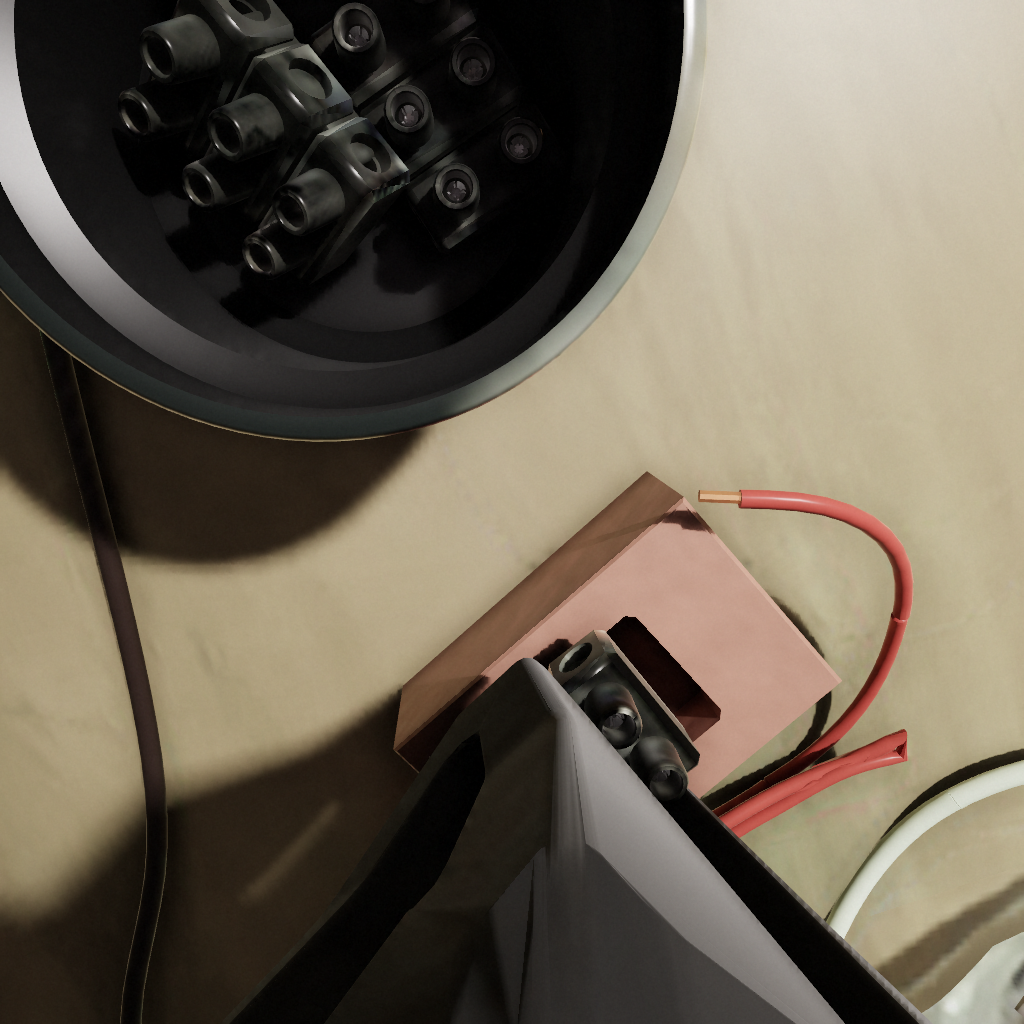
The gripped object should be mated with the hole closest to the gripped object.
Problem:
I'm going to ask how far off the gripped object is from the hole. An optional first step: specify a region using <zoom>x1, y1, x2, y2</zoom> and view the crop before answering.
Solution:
<zoom>290, 404, 910, 1024</zoom>
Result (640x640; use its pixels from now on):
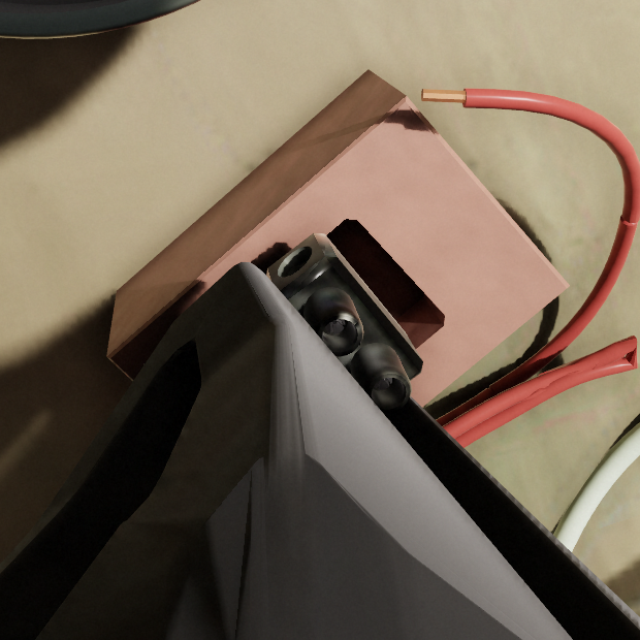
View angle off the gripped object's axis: 29.9 degrees

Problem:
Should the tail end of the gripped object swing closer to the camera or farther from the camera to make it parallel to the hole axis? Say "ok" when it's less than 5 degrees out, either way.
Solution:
ok
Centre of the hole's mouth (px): x=315, y=341
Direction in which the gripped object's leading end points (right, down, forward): [-0.08, -0.22, 0.97]
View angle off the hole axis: 29.9 degrees

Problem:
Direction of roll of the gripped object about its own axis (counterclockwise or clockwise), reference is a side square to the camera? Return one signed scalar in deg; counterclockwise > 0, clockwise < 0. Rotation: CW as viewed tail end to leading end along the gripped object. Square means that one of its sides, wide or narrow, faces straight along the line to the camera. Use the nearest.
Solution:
23.6

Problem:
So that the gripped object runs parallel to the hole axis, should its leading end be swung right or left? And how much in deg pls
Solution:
0.8 degrees right

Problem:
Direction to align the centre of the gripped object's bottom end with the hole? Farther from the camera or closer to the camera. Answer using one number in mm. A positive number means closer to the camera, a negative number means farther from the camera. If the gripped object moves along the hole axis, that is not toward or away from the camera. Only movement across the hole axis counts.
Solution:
-4.7

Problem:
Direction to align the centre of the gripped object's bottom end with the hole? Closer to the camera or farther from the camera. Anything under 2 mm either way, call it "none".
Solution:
Farther
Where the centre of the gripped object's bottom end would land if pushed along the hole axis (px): x=268, y=325

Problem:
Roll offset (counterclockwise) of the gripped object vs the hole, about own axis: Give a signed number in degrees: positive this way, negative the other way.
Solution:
-3.6

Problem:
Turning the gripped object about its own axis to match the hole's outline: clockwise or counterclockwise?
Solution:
Counterclockwise

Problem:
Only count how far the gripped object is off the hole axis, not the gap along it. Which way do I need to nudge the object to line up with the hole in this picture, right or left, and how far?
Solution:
Right, 6.1 mm

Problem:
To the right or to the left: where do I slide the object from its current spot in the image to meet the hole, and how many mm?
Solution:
To the right, 6.1 mm
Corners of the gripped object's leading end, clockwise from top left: x=137, y=364, x=318, y=225, x=407, y=333, x=232, y=465
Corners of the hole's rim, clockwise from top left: x=180, y=361, x=351, y=213, x=449, y=320, x=282, y=460
